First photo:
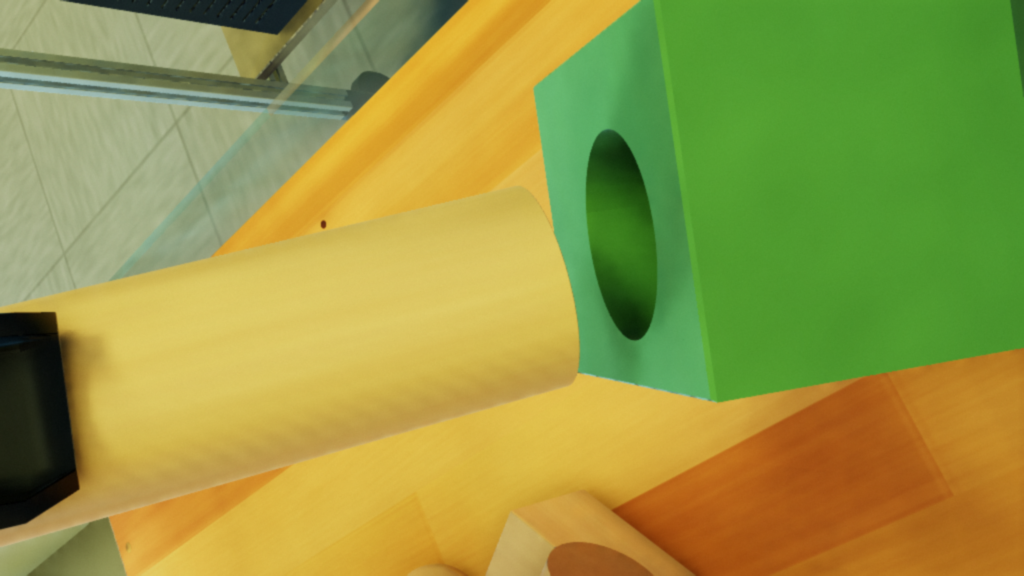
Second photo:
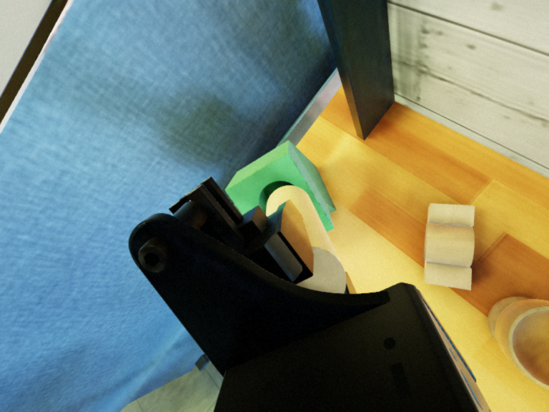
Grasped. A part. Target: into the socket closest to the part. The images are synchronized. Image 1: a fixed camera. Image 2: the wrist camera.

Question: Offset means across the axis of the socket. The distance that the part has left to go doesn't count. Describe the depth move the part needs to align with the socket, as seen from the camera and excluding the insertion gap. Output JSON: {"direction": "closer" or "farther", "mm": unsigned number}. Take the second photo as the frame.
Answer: {"direction": "farther", "mm": 1.2}

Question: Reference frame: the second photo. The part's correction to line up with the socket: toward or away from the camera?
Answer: Away

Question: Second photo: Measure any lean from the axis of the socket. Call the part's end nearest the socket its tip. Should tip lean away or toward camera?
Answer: toward

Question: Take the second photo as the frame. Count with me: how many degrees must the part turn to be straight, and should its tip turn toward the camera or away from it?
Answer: 5 degrees, toward the camera.

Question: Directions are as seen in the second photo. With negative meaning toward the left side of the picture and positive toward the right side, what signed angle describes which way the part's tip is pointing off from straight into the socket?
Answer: -4°

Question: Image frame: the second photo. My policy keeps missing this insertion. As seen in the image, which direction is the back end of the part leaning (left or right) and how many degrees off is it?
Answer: Right, 4 degrees
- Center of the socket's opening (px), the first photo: [618, 235]
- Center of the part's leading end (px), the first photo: [540, 286]
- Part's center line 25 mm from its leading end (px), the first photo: [370, 330]
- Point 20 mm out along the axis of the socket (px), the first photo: [482, 255]
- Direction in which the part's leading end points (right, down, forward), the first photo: [0.94, -0.24, 0.24]
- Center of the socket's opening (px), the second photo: [280, 202]
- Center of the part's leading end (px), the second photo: [289, 207]
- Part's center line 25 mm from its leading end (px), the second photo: [291, 220]
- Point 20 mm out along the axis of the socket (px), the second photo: [279, 213]
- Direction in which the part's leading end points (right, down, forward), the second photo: [-0.01, -0.29, 0.96]
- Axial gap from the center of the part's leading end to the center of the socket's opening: 11.9 mm
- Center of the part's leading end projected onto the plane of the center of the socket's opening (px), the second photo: [289, 201]
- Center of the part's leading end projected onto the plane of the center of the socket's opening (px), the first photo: [619, 274]
